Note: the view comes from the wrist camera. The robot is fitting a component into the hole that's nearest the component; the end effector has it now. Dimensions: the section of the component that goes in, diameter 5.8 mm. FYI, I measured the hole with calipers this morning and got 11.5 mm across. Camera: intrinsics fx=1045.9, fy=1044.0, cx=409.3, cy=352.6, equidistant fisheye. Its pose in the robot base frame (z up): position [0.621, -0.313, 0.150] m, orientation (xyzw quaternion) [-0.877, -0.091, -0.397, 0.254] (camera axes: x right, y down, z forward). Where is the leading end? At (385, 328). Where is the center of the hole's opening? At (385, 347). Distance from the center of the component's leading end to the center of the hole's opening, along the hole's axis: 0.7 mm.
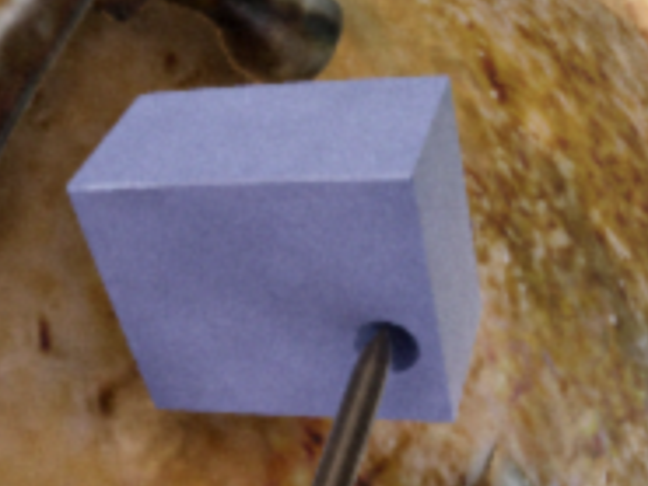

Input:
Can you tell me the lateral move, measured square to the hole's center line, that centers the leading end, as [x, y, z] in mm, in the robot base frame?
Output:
[3.3, -1.3, -3.3]
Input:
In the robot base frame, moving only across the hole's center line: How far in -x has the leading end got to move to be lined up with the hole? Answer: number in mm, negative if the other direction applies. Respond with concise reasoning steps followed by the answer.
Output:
Move right ≈ 1.1 mm, along [0.77, -0.30, 0.57]
Move away from the camera ≈ 4.7 mm, along [0.53, -0.21, -0.82]
x: 1.1 × 0.77 + 4.7 × 0.53 = 3.3 mm
Answer: -3.3
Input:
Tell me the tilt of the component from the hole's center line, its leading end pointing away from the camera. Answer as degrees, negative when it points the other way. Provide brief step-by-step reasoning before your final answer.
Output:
Leading end at (385, 328)
20 mm back along its center line: (356, 415)
If it were straight, that would be at (355, 415)
The difference has a component of 0.2 px towards the camera
At about 4.45 px/mm, that's 0.2 / 4.45 = 0.0 mm
Its tail end leans asin(0.0 / 20) = 0° that way
Answer: 0
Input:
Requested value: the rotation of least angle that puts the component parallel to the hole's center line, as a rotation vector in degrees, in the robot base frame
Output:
[0, 0, 0]
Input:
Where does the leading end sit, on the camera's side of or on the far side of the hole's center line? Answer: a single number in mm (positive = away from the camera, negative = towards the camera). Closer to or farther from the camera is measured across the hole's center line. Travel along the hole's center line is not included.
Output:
-4.7
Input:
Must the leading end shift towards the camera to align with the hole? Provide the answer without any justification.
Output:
no
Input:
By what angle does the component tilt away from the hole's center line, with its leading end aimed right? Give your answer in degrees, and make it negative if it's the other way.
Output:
0
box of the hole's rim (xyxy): [352, 321, 419, 372]
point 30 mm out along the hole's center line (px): (341, 483)
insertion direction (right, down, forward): [0.20, -0.67, 0.72]
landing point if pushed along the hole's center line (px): (386, 325)
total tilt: 0 deg
